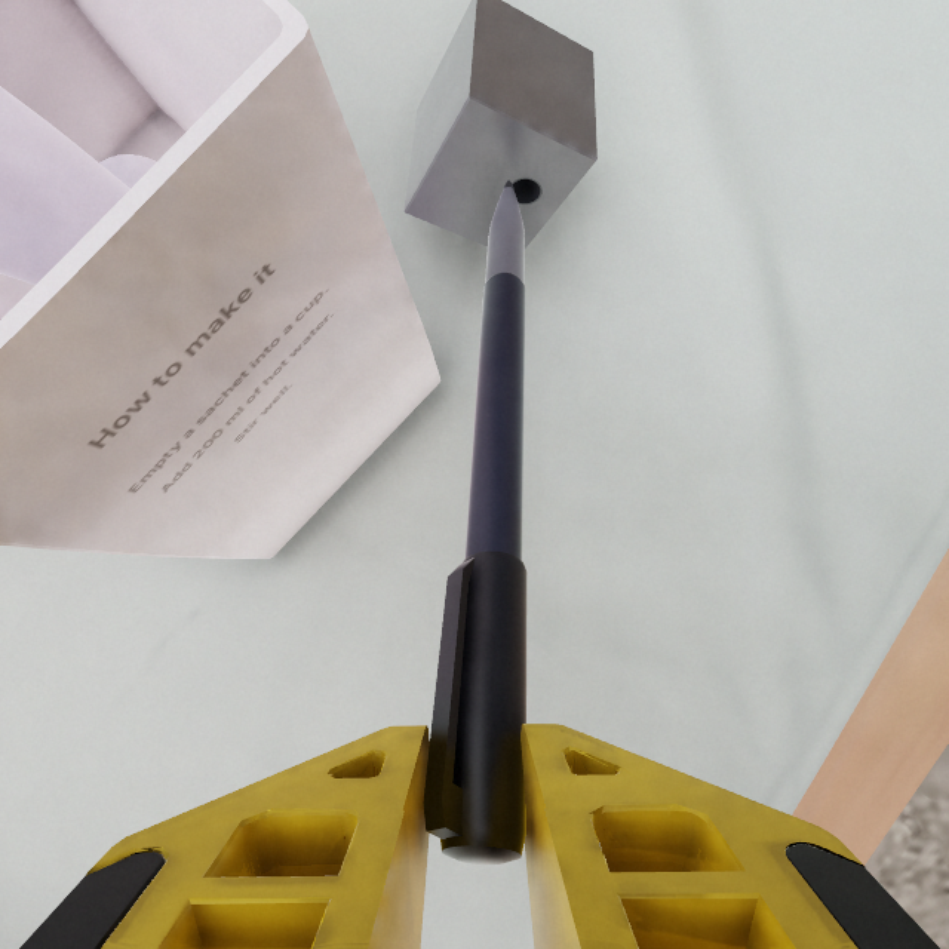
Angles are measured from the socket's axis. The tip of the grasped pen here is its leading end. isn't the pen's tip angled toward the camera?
no

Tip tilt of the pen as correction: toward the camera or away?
As correction, the tip should be tilted 11° toward the camera.

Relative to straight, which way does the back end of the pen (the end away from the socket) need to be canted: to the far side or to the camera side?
Far side

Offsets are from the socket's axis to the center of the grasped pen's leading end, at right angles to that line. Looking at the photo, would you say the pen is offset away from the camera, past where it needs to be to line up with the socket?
No

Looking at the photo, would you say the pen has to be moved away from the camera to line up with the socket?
Yes

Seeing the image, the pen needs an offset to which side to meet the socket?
The right

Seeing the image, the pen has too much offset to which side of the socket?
The left

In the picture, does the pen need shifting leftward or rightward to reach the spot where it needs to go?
It needs shifting rightward.
